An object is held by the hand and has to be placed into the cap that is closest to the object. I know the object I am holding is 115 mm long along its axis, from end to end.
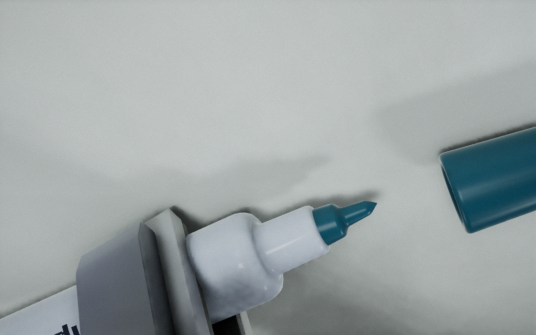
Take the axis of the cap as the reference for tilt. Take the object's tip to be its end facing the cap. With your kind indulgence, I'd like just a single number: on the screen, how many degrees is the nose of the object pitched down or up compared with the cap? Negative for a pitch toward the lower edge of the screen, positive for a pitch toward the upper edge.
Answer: +5°

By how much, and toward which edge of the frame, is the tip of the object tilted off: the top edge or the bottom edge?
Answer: 5° toward the top edge

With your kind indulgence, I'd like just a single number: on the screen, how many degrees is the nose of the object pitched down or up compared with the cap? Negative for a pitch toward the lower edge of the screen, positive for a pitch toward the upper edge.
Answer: +5°

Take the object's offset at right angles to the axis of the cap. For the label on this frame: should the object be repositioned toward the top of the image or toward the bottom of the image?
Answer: Bottom

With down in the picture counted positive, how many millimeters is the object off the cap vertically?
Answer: -2.8 mm

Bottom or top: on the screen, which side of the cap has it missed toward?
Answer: top
